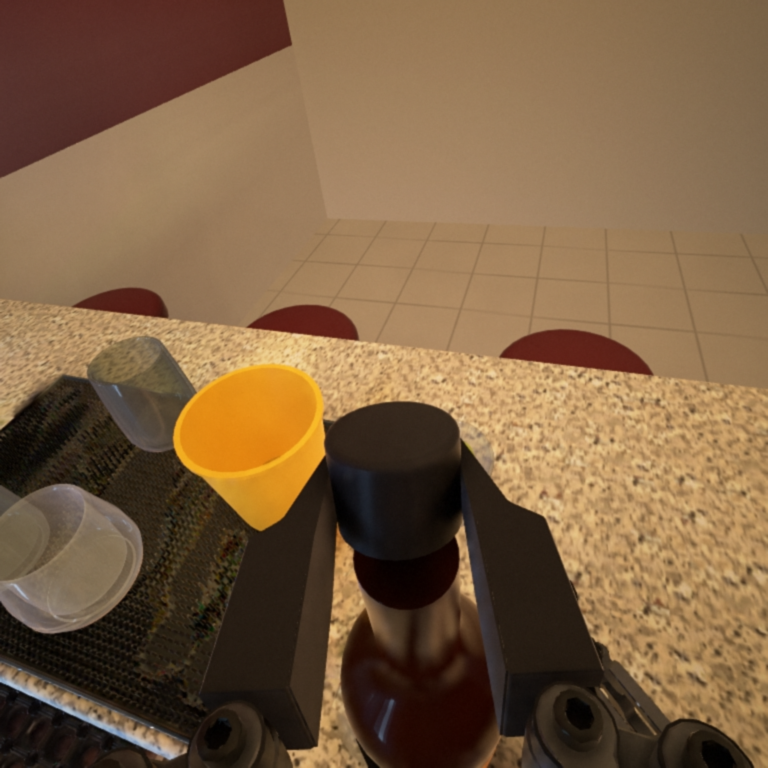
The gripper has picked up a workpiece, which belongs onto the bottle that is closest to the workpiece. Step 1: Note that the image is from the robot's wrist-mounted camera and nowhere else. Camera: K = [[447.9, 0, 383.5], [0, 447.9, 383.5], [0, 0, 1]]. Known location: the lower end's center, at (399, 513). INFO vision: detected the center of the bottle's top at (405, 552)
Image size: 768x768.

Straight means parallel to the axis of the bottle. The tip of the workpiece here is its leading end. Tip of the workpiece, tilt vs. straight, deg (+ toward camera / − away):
21°
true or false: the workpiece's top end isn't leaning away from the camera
false
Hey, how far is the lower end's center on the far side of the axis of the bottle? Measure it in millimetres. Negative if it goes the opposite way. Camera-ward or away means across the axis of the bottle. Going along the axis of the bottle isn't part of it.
4.1
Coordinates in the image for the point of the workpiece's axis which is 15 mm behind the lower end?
(394, 462)
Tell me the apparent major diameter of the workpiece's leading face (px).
125
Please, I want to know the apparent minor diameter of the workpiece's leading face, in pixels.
82
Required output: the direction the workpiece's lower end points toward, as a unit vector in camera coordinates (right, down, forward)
[0.10, 0.92, 0.39]
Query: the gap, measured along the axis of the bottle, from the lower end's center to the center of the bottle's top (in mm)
12.6
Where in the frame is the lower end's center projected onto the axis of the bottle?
(401, 528)
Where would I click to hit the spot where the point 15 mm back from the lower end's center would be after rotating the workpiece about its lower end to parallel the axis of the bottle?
(394, 479)
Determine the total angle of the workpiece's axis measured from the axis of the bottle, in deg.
22
